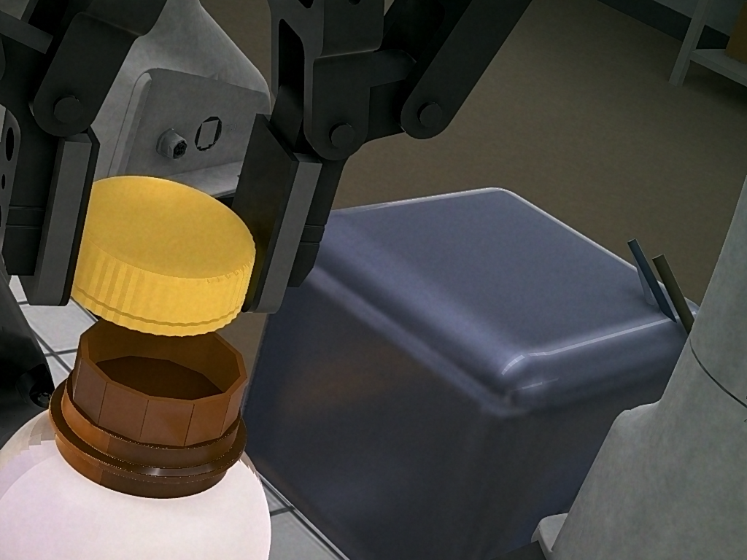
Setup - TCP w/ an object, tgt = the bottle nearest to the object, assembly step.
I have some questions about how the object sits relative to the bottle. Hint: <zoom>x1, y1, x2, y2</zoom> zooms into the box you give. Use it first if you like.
<zoom>0, 120, 330, 450</zoom>
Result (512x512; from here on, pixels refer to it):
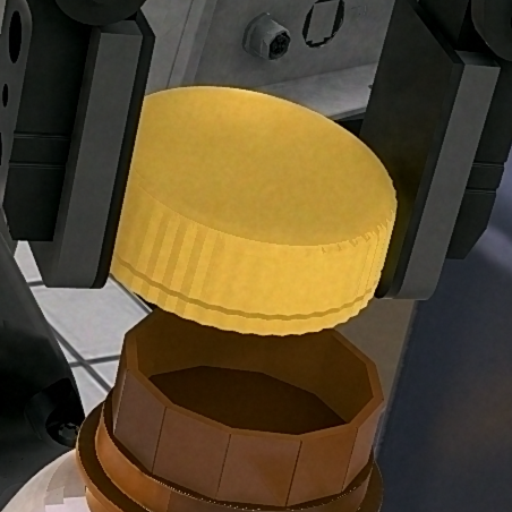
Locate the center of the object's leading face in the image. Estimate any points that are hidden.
[232, 245]
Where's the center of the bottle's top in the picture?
[255, 366]
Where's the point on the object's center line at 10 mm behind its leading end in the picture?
[249, 183]
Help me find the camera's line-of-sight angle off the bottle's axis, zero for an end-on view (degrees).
60°
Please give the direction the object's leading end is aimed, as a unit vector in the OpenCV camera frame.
[-0.31, 0.81, 0.50]
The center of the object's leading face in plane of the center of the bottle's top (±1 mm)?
no
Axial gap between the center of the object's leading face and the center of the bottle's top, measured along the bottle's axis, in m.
0.0088 m
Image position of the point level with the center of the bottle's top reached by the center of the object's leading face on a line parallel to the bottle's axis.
[219, 302]
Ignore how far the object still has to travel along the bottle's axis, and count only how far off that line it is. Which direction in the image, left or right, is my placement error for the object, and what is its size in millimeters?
Left, 6.4 mm
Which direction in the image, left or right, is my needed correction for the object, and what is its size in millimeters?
Right, 6.4 mm
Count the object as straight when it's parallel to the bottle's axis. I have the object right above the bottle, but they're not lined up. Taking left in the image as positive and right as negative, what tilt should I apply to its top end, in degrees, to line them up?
3°
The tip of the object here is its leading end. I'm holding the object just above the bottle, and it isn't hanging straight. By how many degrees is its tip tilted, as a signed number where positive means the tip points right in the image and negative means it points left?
-3°
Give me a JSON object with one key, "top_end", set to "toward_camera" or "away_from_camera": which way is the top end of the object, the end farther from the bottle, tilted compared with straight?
{"top_end": "toward_camera"}
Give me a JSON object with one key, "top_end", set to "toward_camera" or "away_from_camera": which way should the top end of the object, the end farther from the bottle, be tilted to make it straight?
{"top_end": "away_from_camera"}
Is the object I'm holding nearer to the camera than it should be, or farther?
It's farther than it should be.
